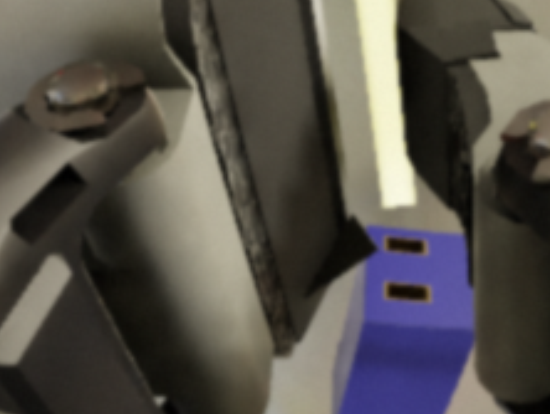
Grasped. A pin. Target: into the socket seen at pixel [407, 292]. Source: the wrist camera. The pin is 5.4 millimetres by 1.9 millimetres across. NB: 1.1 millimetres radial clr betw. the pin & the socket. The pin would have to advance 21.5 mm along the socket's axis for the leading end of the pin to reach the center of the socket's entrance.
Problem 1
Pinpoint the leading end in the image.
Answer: [399, 202]

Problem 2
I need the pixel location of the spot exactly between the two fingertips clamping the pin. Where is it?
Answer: [376, 1]

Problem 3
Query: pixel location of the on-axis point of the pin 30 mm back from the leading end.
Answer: [382, 53]

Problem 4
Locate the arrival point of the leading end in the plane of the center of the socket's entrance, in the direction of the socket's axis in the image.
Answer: [377, 290]

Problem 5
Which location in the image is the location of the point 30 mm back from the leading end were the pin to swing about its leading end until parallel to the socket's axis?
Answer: [433, 44]

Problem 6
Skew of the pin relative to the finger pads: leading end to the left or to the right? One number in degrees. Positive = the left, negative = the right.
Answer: 0

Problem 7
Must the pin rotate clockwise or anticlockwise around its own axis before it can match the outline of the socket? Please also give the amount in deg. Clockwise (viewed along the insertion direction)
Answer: Unclear from this view: probably between 23° clockwise and 8° anticlockwise. I'd look again from closer, or from another side.

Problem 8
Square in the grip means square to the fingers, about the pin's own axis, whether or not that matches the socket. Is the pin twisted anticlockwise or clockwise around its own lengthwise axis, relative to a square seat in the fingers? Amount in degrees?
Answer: Hard to tell from this view: probably between 20° clockwise and 10° anticlockwise. I'd look again from closer, or from another side.

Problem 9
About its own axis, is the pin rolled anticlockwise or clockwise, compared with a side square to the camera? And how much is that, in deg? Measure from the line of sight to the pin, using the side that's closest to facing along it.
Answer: Hard to tell from this view: probably between 27° clockwise and 3° anticlockwise. I'd look again from closer, or from another side.

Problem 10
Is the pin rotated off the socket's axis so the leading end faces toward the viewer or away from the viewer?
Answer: Away

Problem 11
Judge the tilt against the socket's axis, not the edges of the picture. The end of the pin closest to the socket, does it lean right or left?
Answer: It leans right.

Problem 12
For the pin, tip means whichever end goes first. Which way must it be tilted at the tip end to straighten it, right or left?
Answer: left
